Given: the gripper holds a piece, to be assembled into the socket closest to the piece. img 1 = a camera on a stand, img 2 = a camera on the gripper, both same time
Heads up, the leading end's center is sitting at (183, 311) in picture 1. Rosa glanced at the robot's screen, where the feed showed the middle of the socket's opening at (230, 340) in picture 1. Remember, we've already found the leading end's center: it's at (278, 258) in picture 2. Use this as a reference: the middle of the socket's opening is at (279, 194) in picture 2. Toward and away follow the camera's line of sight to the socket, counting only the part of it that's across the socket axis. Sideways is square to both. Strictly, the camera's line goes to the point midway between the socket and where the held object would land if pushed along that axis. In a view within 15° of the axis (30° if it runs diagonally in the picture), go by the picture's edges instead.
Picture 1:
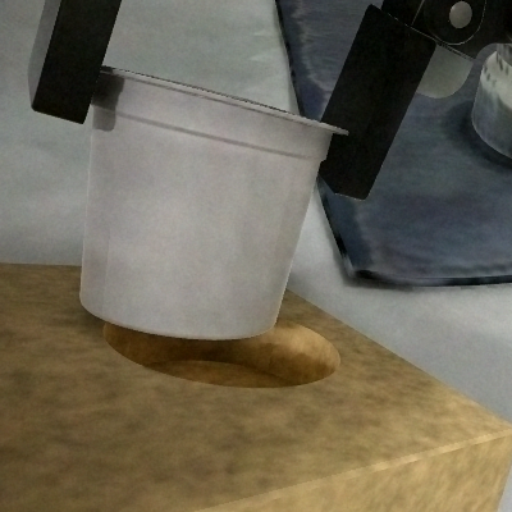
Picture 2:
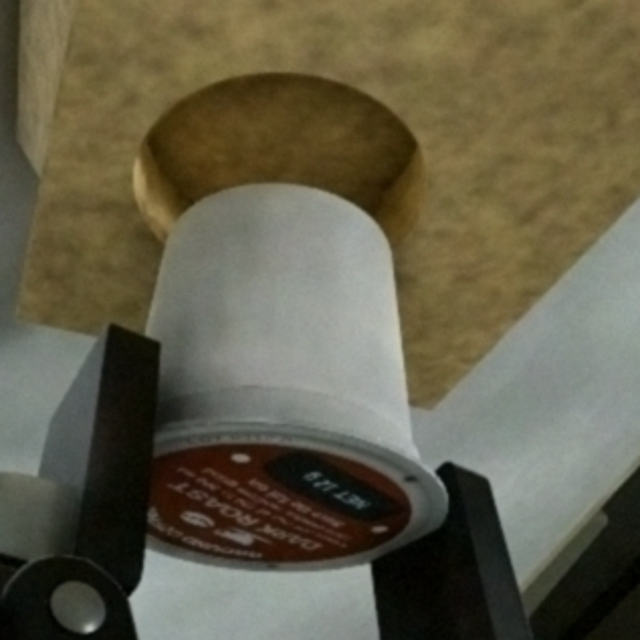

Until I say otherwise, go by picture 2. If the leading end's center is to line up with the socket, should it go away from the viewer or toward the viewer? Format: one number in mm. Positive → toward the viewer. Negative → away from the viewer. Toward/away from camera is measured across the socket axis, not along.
+13.1

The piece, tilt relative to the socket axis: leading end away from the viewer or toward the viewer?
toward
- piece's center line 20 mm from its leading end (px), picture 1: (200, 218)
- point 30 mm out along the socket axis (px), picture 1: (260, 197)
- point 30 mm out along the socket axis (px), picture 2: (275, 354)
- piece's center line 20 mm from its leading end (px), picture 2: (272, 361)
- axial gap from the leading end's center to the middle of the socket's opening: 1.6 mm
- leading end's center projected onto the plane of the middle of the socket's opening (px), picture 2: (278, 251)
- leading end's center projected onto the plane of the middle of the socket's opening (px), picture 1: (181, 319)

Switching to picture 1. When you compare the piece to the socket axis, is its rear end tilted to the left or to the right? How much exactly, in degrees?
left, 1°
